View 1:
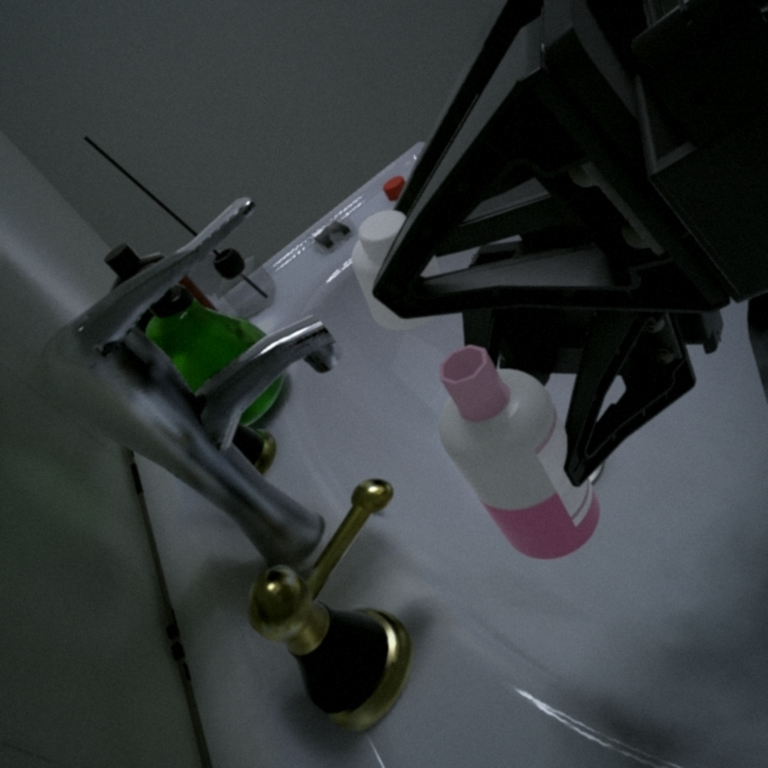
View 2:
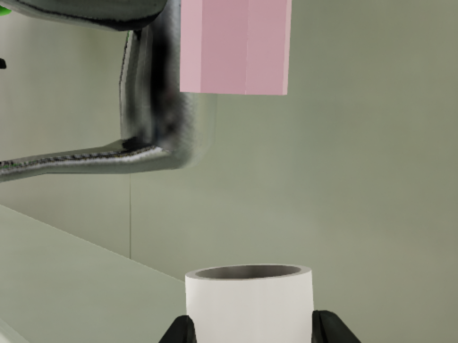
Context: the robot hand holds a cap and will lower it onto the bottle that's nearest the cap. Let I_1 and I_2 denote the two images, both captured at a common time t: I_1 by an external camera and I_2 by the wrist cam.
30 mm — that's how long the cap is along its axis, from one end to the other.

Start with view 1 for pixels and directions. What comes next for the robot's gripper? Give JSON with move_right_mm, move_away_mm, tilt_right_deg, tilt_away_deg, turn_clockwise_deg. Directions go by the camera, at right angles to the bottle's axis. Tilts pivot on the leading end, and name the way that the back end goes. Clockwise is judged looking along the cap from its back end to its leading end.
{"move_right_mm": 5.1, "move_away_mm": 1.2, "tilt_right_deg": -9, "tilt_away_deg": 10, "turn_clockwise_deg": 0}
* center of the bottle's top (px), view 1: x=462, y=364
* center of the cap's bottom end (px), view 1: x=408, y=302
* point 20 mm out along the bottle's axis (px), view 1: x=438, y=322
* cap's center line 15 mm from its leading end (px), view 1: x=395, y=265
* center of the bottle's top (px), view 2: x=234, y=93
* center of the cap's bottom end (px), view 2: x=248, y=271
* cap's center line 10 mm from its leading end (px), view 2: x=250, y=325
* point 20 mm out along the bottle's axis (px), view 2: x=231, y=207
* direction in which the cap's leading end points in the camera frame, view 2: [-0.05, -1.00, 0.07]
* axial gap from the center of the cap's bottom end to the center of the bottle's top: 3.3 cm
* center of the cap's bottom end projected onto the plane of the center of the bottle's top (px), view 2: x=254, y=93
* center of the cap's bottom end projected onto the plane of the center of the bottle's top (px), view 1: x=450, y=373
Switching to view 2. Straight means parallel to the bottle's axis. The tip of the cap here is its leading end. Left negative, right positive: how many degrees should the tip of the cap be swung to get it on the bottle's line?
4.6°
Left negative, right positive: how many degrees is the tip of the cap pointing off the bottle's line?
-4.6°
